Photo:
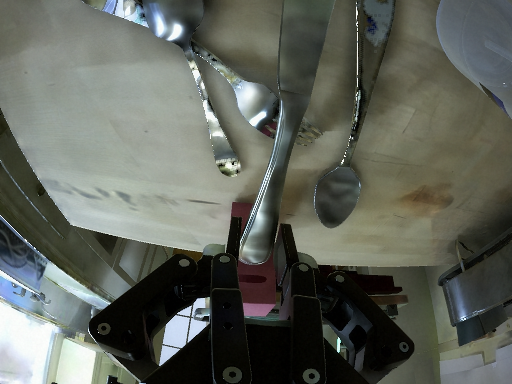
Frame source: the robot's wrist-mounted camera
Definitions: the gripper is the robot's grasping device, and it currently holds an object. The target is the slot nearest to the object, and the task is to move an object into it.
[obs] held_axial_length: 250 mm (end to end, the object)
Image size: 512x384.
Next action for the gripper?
Tilt the object's tail end 10.5° towards the camera, pivoting on its leading end. Move the object 2.3 mm right and 6.9 mm towards the camera. Then push it straight in.

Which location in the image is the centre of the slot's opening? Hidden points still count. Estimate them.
(250, 278)

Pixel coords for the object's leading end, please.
(251, 263)

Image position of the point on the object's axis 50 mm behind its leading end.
(263, 217)

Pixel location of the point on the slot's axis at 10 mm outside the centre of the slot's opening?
(251, 274)

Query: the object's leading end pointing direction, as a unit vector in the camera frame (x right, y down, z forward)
[-0.16, 0.76, 0.63]

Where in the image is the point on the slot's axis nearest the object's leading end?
(252, 272)

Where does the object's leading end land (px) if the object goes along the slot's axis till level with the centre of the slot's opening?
(249, 270)
